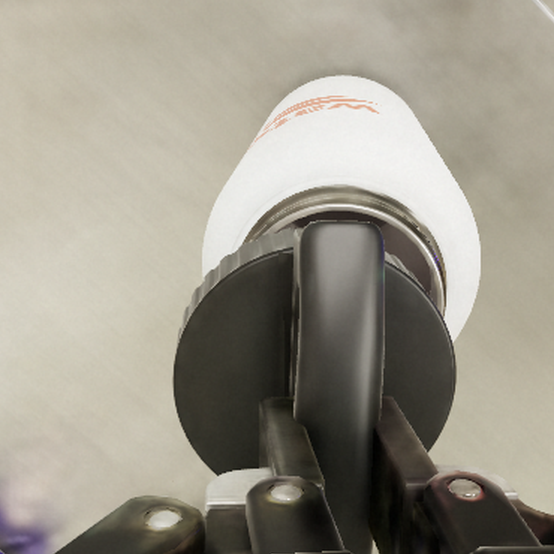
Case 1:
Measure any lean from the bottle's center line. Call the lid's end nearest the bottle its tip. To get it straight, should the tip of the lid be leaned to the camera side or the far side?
Lean it 3° to the camera side.
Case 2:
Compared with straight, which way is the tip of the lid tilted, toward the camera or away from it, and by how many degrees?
Away from the camera, 3°
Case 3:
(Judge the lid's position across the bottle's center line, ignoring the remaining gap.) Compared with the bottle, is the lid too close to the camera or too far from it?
Too far
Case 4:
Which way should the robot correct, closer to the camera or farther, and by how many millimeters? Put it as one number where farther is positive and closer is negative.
-6.1 mm
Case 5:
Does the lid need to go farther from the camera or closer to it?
Closer to the camera, by 6.1 mm.
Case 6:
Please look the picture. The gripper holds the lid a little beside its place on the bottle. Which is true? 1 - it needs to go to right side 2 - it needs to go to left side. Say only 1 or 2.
1
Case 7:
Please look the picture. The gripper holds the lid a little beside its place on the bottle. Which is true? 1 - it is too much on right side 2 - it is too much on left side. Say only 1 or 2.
2
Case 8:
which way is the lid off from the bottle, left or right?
left
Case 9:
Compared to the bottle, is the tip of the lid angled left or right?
Left.
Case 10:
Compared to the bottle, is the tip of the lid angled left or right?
Left.
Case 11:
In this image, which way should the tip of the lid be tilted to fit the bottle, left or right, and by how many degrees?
Right, 7 degrees
